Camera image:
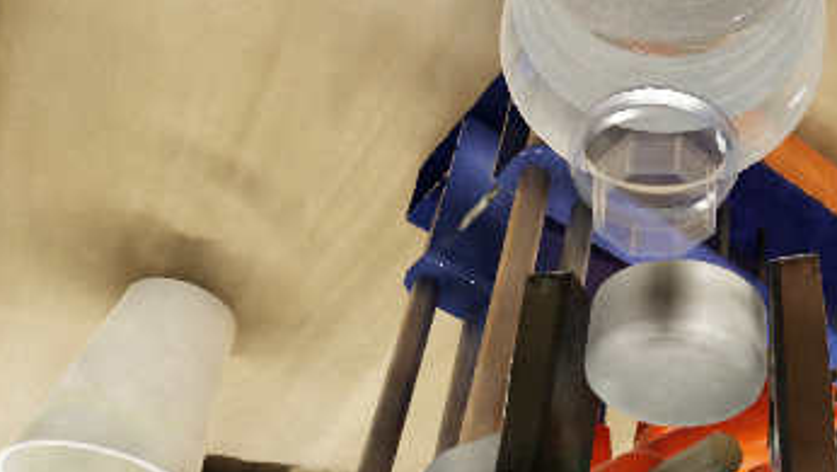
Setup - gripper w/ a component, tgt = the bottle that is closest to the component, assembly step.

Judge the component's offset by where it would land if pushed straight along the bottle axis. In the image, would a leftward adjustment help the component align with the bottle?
Yes
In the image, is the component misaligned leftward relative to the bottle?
No
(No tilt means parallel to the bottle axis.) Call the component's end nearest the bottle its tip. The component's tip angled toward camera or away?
toward
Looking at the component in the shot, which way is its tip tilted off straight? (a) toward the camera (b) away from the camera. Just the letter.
a
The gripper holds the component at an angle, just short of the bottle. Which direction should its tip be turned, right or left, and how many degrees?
Left, 2 degrees
